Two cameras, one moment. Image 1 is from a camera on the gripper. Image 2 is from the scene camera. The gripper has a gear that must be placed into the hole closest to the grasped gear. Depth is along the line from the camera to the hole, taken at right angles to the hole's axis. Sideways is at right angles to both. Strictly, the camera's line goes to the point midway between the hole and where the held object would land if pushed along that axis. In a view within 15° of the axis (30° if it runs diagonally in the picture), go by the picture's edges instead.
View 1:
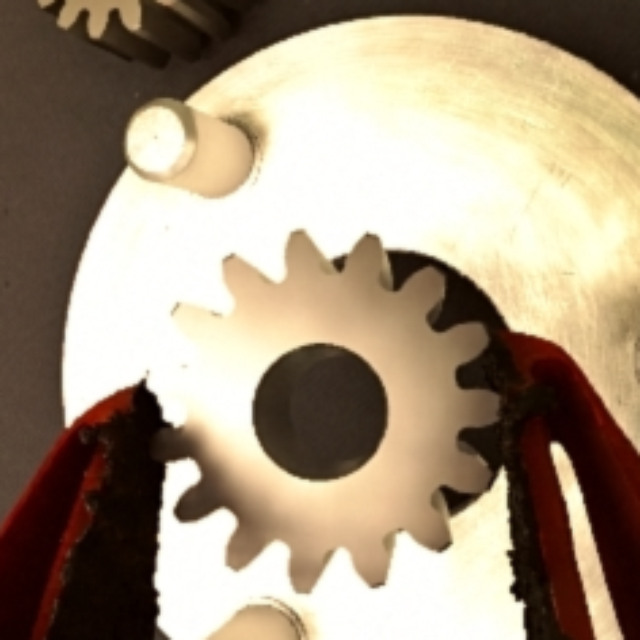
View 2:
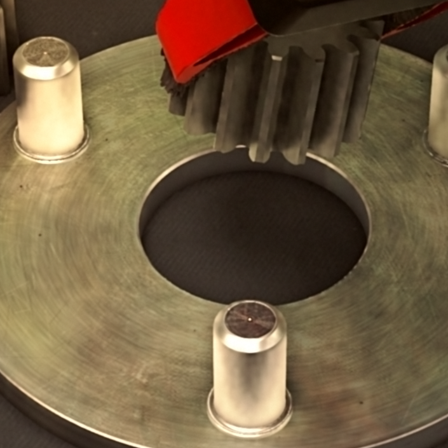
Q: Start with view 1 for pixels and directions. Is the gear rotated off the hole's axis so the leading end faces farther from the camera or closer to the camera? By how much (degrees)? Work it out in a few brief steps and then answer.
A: Leading end at (342, 407)
20 mm back along its center line: (325, 411)
If it were straight, that would be at (292, 426)
The difference has a component of 34.4 px closer to the camera
At about 7.84 px/mm, that's 34.4 / 7.84 = 4.4 mm
Its back end leans asin(4.4 / 20) = 13° that way, so its leading end points farther from the camera
So: 13° farther
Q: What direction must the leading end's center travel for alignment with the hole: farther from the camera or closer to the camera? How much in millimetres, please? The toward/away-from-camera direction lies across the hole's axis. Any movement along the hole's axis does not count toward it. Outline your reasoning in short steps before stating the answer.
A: View 1: leading end at (342, 407), hole at (380, 392)
View 2: leading end at (264, 110), hole at (254, 222)
Let g be the gap along the axis, d the offset away from view 1's camera, and s the offset downward in view 1
s ≈ 0.1 mm
In view 1 it looks 5.8 mm out along the axis: 0.27 g + 0.96 d = 5.8
In view 2 it looks 23.7 mm out along the axis: 0.72 g - 0.49 d - 0.49 s = 23.7
Solving: g = 31.1 mm, d = -2.7 mm
So: 2.7 mm farther
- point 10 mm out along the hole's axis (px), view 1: (365, 398)
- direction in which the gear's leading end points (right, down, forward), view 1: [0.20, 0.16, 0.97]
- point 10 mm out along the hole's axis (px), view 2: (254, 189)
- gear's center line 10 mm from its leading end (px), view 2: (271, 69)
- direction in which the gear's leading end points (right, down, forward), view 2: [-0.15, 0.81, 0.57]
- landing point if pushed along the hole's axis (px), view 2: (263, 216)
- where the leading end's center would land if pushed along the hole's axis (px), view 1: (394, 387)
